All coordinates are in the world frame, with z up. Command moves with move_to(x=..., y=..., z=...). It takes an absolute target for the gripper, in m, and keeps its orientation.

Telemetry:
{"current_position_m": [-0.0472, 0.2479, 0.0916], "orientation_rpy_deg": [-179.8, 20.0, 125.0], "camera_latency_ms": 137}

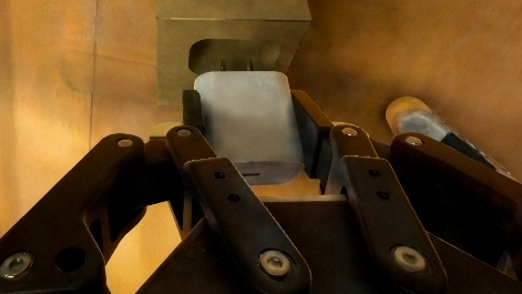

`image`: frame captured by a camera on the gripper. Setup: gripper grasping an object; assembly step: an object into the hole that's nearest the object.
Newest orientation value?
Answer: [-179.8, 20.0, 125.0]
